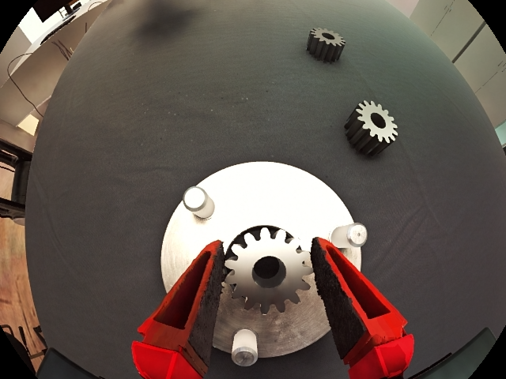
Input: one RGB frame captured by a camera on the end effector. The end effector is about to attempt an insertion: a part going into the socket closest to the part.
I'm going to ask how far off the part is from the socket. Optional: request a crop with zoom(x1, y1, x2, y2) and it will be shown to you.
zoom(200, 200, 360, 360)
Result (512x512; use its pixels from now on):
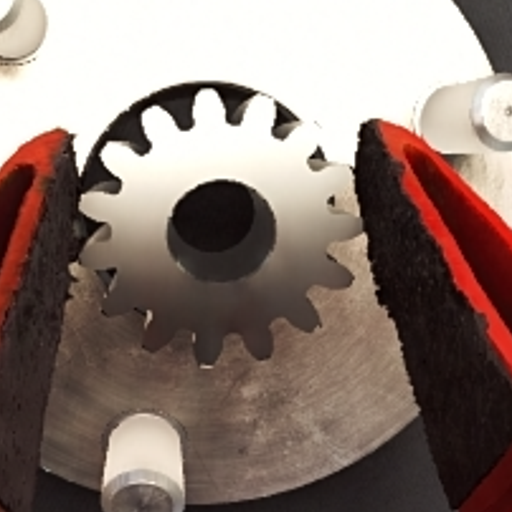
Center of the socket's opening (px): (207, 206)
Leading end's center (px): (212, 212)
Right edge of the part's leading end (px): (327, 207)
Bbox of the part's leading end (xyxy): [97, 98, 327, 320]
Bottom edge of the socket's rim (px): (207, 328)
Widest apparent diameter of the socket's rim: 256 px
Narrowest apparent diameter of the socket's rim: 243 px
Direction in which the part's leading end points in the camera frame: [0.02, 0.27, 0.96]

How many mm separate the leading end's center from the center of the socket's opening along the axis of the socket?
Hard to tell from nearly end-on: roughly 6 to 20 mm. A look from the side would settle it.
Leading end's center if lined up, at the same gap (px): (211, 211)
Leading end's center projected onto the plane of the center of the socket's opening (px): (208, 207)

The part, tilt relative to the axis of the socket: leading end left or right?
Right
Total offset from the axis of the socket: 0.3 mm
